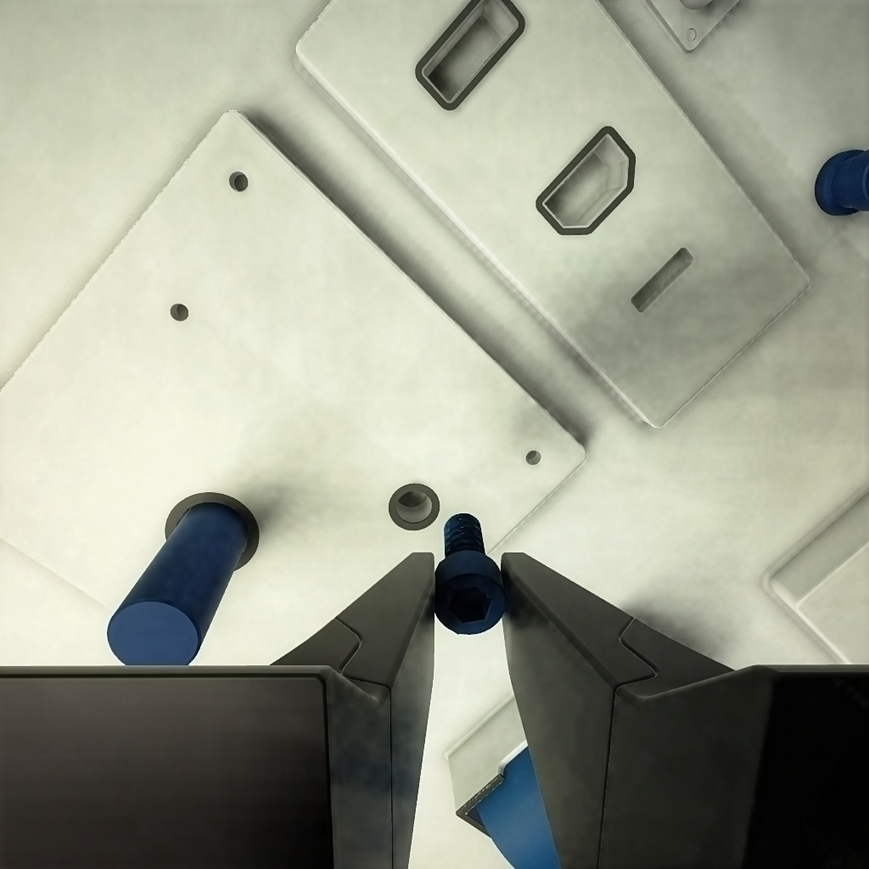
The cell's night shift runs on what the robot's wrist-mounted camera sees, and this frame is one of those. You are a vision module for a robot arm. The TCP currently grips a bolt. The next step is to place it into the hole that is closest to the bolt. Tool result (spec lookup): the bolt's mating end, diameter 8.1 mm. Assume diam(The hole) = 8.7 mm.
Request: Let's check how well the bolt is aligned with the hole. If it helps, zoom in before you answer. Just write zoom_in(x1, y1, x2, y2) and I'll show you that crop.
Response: zoom_in(360, 450, 580, 670)
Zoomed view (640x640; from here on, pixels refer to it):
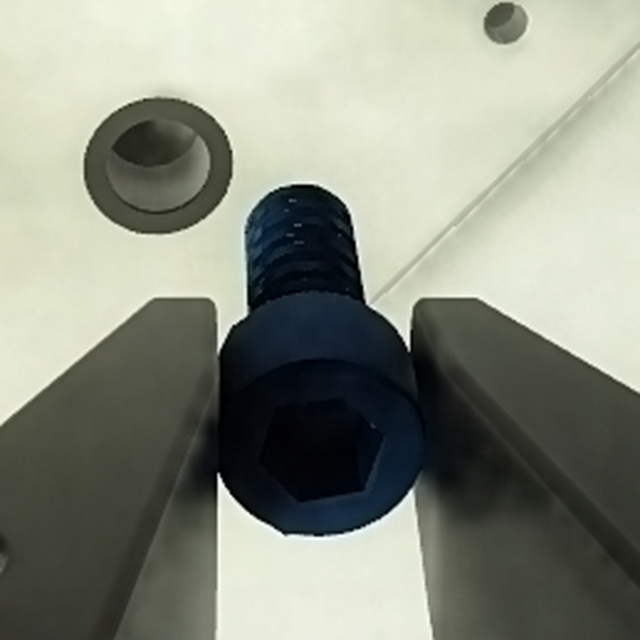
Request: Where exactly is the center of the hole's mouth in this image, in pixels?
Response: [158, 167]
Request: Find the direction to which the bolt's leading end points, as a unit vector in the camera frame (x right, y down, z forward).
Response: [0.00, -0.31, 0.95]
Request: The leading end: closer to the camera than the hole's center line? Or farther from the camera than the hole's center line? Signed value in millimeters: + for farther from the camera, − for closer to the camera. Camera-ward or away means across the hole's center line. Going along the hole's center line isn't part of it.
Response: -0.9
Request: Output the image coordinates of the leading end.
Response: [298, 228]
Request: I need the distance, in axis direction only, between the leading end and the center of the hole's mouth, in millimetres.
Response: 18.6 mm
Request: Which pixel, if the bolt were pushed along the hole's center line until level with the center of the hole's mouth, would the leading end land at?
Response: [267, 131]
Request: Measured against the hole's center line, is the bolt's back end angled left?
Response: yes
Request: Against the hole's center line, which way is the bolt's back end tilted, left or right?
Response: left
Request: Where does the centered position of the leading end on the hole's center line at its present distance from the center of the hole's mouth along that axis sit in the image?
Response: [174, 269]
